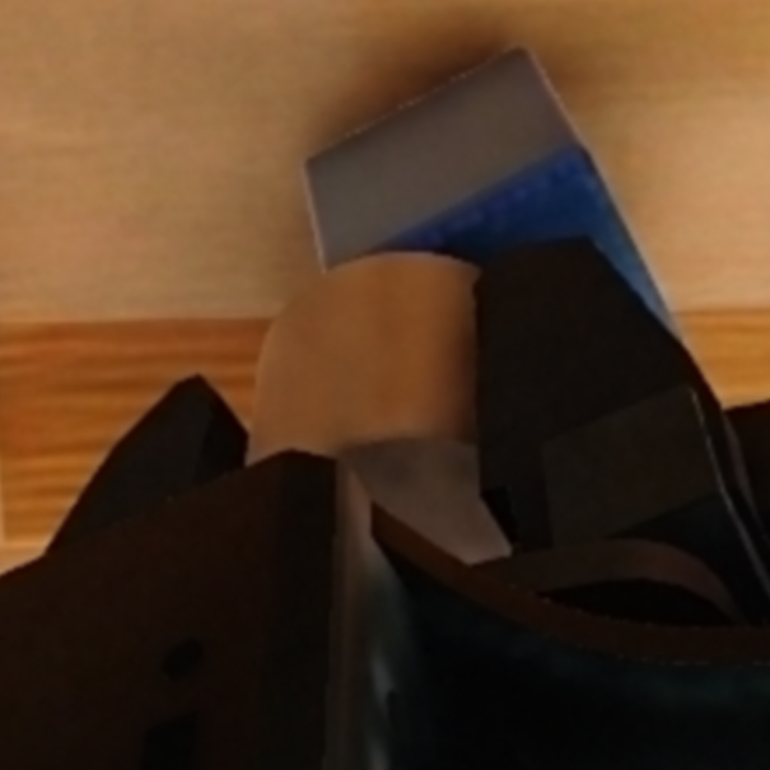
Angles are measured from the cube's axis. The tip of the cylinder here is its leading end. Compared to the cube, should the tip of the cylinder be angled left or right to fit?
Left.
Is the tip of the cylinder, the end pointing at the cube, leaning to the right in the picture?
Yes
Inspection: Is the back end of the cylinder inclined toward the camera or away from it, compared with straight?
The back end is inclined 2° toward the camera.
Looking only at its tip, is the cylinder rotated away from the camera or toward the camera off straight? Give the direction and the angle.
Away from the camera, 2°
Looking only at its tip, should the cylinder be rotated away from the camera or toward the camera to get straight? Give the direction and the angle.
Toward the camera, 2°
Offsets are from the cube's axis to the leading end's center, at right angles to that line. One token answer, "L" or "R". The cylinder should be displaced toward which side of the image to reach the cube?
R
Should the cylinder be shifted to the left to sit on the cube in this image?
No
